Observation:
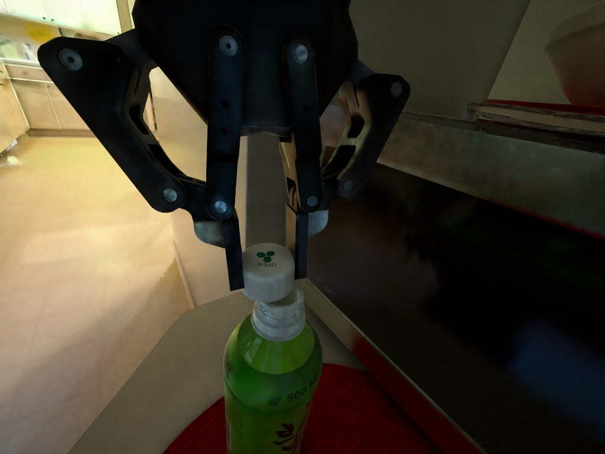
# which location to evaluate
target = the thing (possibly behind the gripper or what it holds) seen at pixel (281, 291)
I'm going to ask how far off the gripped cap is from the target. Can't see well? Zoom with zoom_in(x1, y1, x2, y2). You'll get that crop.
zoom_in(200, 180, 350, 330)
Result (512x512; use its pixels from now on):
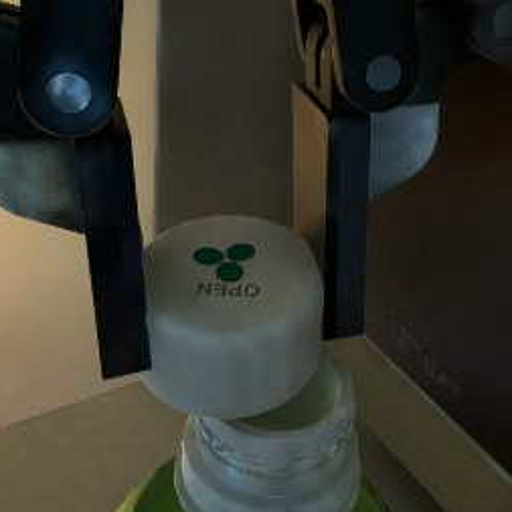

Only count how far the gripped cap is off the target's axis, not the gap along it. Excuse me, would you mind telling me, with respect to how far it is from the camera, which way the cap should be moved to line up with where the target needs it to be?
Nearer the camera

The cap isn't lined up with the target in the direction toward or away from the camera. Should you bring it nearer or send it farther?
Nearer

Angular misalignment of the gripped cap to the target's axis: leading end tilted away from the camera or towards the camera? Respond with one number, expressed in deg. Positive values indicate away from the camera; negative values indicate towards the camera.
3

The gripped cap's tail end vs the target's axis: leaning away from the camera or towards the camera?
towards

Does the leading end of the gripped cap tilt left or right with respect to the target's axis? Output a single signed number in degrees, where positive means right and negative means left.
3

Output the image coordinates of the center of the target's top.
[278, 381]

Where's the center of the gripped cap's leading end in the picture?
[228, 349]

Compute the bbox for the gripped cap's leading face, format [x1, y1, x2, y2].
[135, 289, 319, 422]

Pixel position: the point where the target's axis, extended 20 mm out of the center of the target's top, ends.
[289, 285]

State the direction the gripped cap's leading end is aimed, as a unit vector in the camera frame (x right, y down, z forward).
[-0.08, 0.84, 0.53]

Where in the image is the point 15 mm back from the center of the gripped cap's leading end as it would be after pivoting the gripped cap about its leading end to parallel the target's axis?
[234, 277]

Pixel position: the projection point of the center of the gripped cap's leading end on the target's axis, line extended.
[280, 365]
